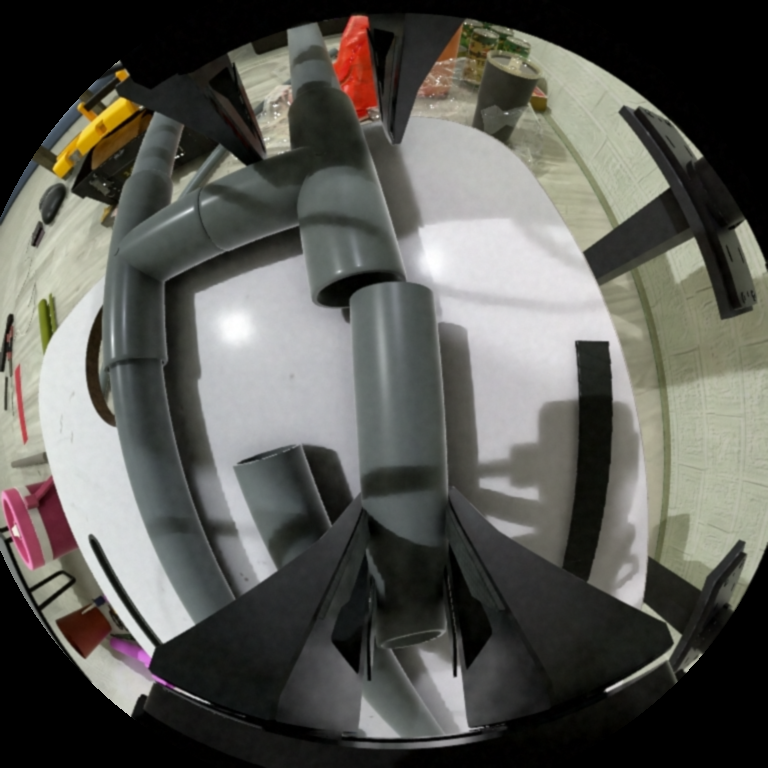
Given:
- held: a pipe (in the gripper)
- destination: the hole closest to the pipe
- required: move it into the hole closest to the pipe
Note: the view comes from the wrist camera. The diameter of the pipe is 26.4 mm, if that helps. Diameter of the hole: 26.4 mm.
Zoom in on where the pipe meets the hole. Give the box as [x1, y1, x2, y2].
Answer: [210, 230, 600, 620]
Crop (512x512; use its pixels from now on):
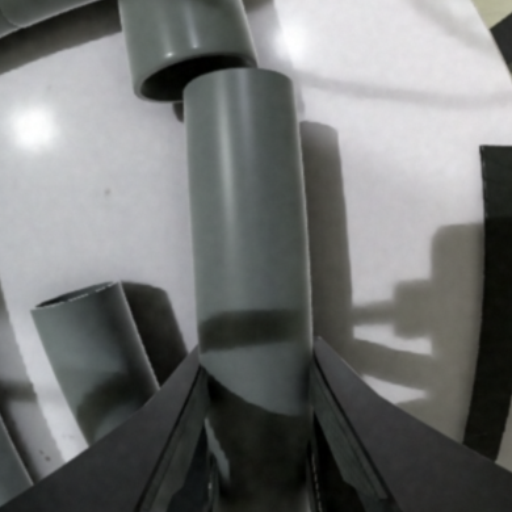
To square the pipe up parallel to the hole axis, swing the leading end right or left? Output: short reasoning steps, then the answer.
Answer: Leading end at (238, 89)
50 mm back along its center line: (253, 303)
If it were straight, that would be at (285, 295)
The difference has a component of 33.2 px left
At about 4.32 px/mm, that's 33.2 / 4.32 = 7.7 mm
Its back end leans asin(7.7 / 50) = 9° that way, so its leading end points right
So: Left
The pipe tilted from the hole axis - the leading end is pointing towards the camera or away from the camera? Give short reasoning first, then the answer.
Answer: If it were straight, the pipe would be seen about 73° from end-on
It's seen about 69° from end-on
Its back end leans 73 - 69 = 4° towards the camera, so its leading end points away from the camera
So: Away
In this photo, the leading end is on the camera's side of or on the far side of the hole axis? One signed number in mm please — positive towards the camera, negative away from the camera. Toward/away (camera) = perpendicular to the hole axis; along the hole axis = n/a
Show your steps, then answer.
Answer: Leading end at (238, 89), hole at (196, 79)
Gap along the axis ≈ 5.8 mm
Pushed straight in, it lands at (233, 67)
Its miss has a component of 3.6 px towards the camera
Scale that way ≈ 1.41 px/mm
Offset = 3.6 / 1.41 = 2.6 mm
So: 2.6
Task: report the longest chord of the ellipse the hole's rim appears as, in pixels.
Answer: 111 px
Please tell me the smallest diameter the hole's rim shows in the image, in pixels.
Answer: 38 px
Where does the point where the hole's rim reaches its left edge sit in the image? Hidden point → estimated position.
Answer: (142, 93)
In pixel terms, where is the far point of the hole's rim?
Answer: (202, 95)
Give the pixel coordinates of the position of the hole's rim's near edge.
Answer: (188, 59)
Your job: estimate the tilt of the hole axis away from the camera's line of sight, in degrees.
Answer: 70 degrees
